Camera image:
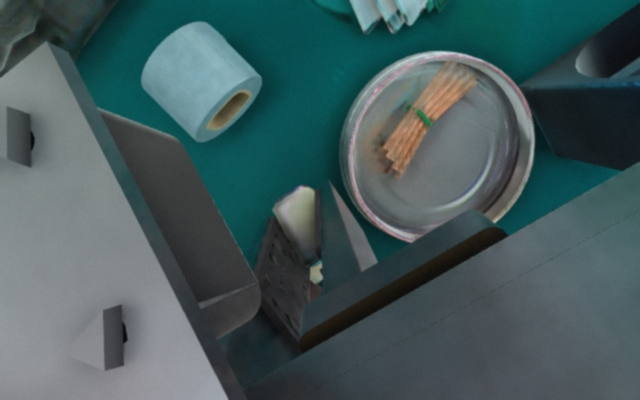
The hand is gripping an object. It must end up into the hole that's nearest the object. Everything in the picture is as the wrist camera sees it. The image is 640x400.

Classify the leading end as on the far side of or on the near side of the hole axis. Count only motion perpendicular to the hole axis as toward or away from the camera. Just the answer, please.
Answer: near side
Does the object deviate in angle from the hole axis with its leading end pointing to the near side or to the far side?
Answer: far side
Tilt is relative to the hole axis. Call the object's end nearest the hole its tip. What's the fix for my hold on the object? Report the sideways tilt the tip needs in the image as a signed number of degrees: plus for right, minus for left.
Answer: -14°
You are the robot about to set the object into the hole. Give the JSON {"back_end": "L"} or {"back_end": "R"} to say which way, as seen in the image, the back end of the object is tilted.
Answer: {"back_end": "L"}
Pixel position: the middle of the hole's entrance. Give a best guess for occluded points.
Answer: (230, 110)
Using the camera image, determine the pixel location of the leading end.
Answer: (291, 195)
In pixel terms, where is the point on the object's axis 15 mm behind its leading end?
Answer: (312, 231)
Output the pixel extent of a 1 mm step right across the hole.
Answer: 2.8
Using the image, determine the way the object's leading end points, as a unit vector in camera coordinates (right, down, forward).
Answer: [-0.50, -0.84, 0.22]
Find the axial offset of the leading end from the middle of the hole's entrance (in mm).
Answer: 37 mm
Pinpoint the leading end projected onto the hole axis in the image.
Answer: (303, 183)
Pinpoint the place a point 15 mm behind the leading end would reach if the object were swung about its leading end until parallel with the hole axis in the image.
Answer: (321, 224)
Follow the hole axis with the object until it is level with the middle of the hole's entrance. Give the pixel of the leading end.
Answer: (216, 120)
